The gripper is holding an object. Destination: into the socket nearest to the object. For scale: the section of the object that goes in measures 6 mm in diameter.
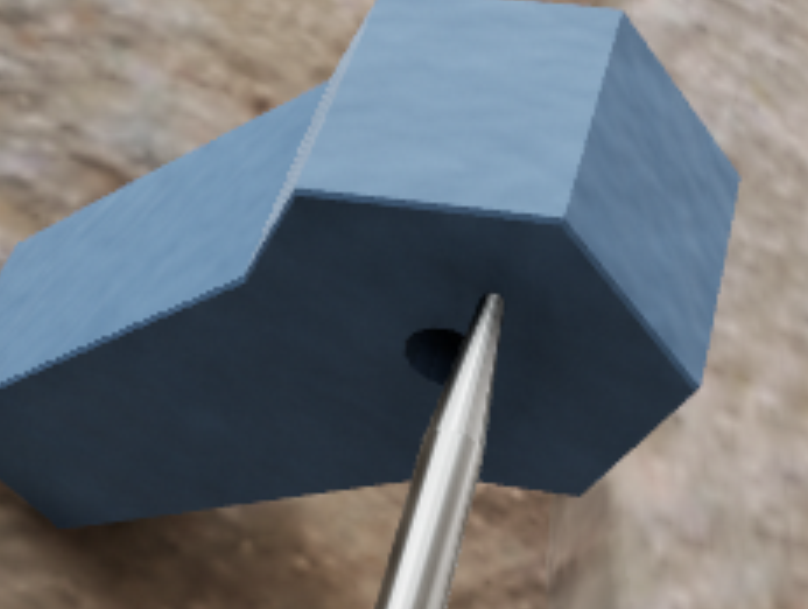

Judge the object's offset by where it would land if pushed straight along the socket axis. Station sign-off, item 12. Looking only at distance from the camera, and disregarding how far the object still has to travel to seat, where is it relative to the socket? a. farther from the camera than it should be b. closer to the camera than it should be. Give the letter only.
b
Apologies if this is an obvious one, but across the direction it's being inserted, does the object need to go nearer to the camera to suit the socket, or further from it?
further
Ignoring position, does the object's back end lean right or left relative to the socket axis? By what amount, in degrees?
1° right
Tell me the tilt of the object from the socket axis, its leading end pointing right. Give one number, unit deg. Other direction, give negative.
-1
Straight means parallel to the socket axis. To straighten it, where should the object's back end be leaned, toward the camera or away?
It should be leaned away from the camera.
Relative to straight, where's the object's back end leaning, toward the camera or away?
It's leaning toward the camera.
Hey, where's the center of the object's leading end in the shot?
[493, 300]
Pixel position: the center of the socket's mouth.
[448, 358]
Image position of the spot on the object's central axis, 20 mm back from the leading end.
[454, 444]
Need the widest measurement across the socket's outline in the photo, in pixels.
93
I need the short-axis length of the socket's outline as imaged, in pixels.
55
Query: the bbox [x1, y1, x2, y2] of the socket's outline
[404, 328, 494, 388]
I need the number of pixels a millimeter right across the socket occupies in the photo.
9.1
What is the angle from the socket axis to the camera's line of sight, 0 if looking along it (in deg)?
54
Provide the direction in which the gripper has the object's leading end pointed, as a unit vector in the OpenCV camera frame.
[0.16, -0.71, 0.68]
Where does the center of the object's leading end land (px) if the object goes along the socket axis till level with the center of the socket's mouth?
[496, 290]
